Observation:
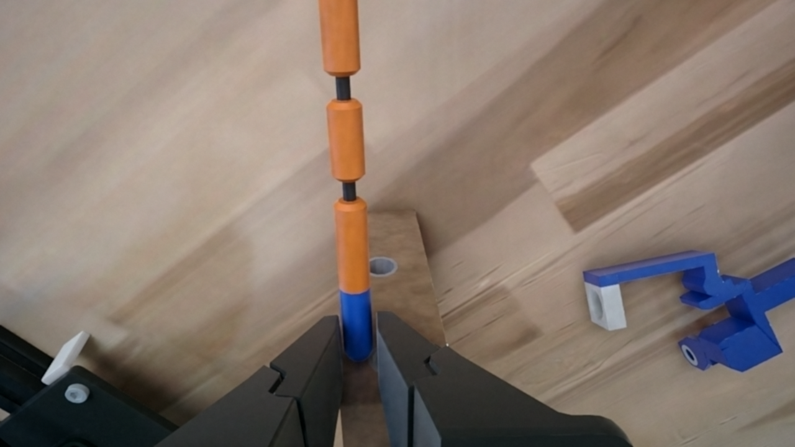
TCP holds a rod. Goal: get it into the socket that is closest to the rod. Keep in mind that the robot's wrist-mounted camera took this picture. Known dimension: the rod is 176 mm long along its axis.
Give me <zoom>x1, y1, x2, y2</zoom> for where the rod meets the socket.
<zoom>280, 260, 450, 430</zoom>
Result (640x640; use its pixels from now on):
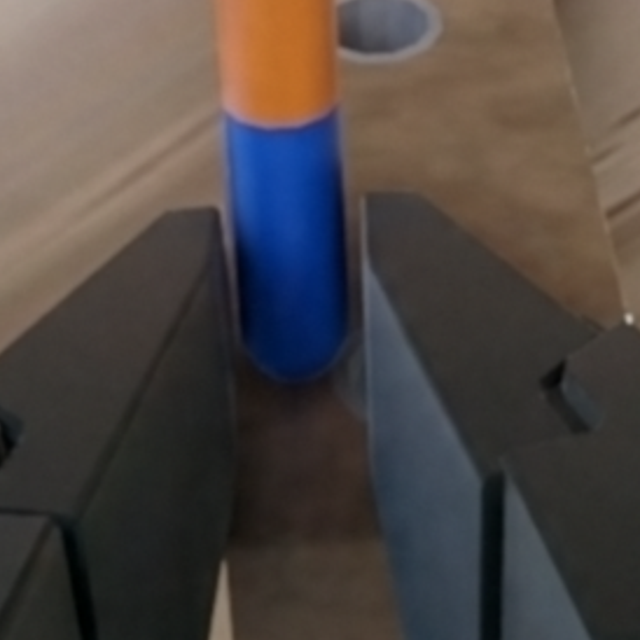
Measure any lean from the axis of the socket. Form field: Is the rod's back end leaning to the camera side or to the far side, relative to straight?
The back end leans 5° to the far side.
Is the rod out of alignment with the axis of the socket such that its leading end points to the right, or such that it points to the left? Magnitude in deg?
0 degrees
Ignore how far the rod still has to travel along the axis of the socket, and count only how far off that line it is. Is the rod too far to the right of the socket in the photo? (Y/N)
N
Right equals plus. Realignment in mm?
8.6 mm
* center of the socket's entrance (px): (414, 370)
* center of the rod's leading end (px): (297, 369)
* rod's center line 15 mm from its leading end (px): (288, 202)
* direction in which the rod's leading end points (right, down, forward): [0.02, 0.90, 0.44]
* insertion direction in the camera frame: [0.01, 0.86, 0.50]
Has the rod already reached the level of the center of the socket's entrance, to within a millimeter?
yes
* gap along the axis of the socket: 0.8 mm
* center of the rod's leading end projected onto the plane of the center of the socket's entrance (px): (298, 377)
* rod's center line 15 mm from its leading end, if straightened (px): (289, 212)
